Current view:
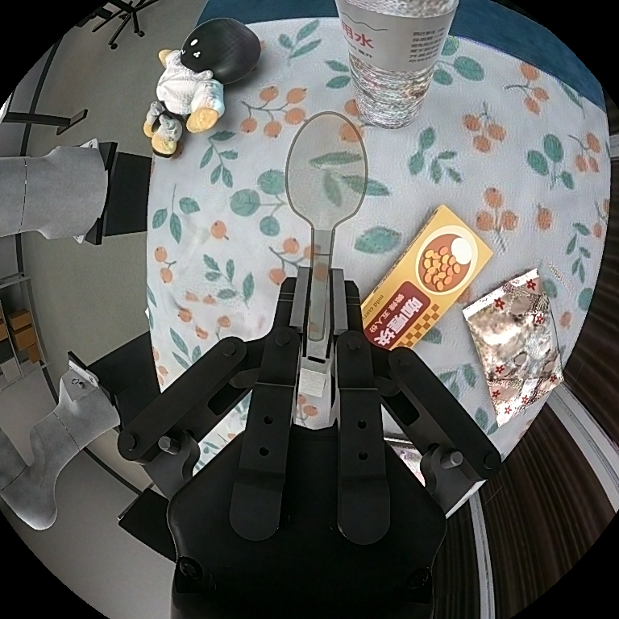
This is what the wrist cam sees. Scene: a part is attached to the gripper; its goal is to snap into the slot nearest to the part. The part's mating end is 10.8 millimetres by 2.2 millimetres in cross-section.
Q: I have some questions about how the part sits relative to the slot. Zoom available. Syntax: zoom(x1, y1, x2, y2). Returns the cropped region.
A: zoom(270, 300, 370, 400)
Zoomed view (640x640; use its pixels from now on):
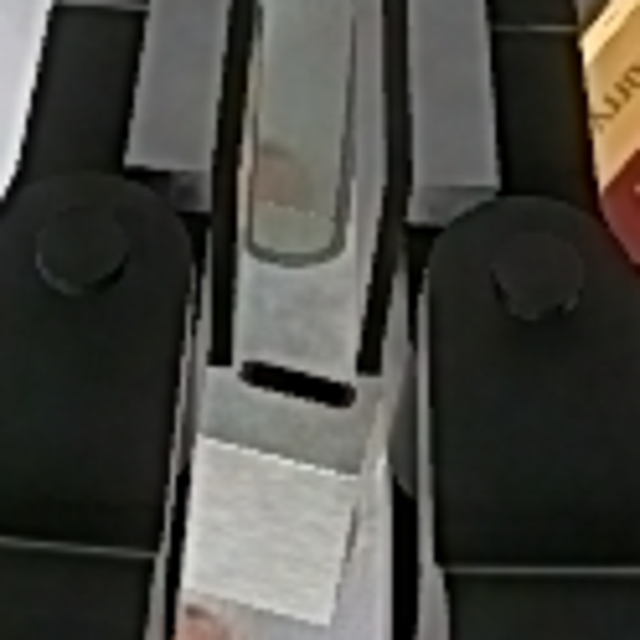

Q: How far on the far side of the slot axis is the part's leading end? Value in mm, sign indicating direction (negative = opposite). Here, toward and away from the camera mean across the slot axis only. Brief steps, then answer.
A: Leading end at (290, 263), slot at (297, 384)
Gap along the axis ≈ 29.3 mm
Pushed straight in, it lands at (278, 396)
Its miss has a component of 14.5 px to the near side
Scale that way ≈ 7.43 px/mm
Offset = 14.5 / 7.43 = 2.0 mm
So: -2.0

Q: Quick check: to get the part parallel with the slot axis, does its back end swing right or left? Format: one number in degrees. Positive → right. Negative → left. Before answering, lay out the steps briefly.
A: Leading end at (290, 263)
30 mm back along its center line: (303, 86)
If it were straight, that would be at (306, 80)
The difference has a component of 2.4 px left
At about 11.4 px/mm, that's 2.4 / 11.4 = 0.2 mm
Its back end leans asin(0.2 / 30) = 0° that way
So: 0

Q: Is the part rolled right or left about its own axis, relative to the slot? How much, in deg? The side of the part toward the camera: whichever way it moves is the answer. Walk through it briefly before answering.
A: Across its leading end, its midline runs from (252, 261) to (328, 265)
Matched to the slot, that would run from (254, 254) to (327, 273)
So it's rolled about 13° right
So: 13 deg right

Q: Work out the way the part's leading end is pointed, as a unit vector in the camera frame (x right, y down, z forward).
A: [-0.02, 0.62, 0.79]

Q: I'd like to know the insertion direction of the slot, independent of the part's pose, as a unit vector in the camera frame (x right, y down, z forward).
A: [-0.03, 0.64, 0.77]

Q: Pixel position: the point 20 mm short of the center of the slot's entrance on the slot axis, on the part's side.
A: (307, 296)

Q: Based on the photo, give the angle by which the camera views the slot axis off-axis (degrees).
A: 28
